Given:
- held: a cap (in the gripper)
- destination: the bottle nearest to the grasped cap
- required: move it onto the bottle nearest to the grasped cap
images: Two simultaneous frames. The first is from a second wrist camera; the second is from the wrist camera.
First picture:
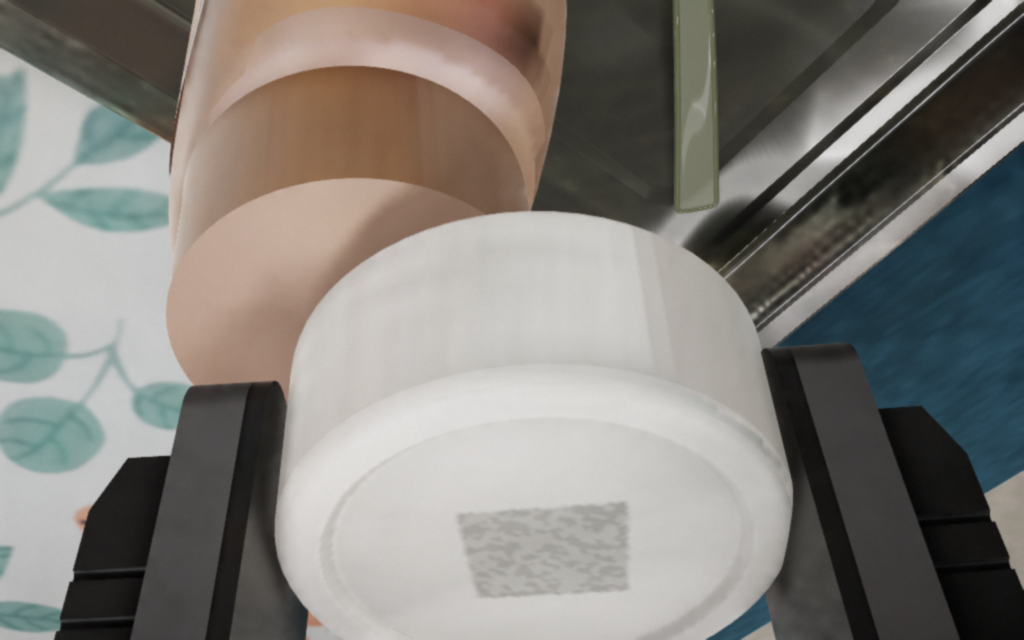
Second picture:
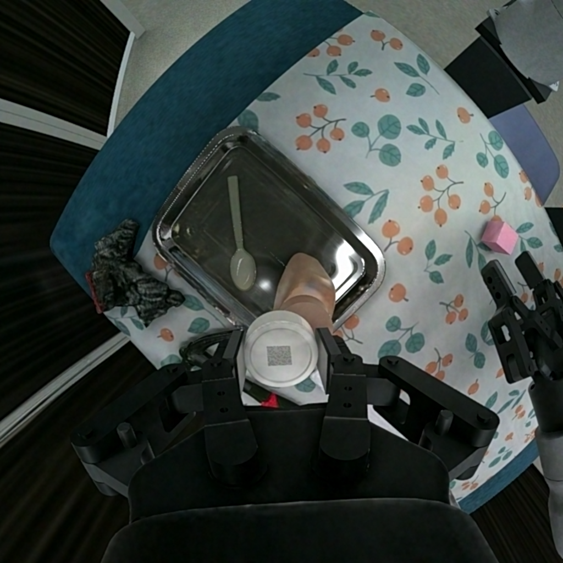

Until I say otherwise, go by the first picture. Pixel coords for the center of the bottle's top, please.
(360, 329)

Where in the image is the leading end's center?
(527, 390)

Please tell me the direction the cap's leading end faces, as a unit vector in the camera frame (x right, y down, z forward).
[-0.04, -0.70, 0.72]

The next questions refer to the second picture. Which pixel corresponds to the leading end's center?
(280, 343)

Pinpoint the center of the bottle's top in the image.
(304, 330)

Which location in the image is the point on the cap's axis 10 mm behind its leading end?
(280, 350)

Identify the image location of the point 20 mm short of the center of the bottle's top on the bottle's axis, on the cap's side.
(306, 343)

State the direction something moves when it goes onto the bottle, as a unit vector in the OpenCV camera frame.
[0.03, -0.21, 0.98]

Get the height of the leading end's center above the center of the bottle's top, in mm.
12.9

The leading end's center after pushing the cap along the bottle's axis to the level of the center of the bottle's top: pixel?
(280, 334)

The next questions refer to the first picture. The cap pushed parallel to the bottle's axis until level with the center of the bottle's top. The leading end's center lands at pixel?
(512, 291)

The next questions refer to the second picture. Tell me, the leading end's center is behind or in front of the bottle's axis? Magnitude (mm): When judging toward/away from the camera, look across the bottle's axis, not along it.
2.9 mm behind

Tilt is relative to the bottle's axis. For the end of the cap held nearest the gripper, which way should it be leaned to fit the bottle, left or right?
left
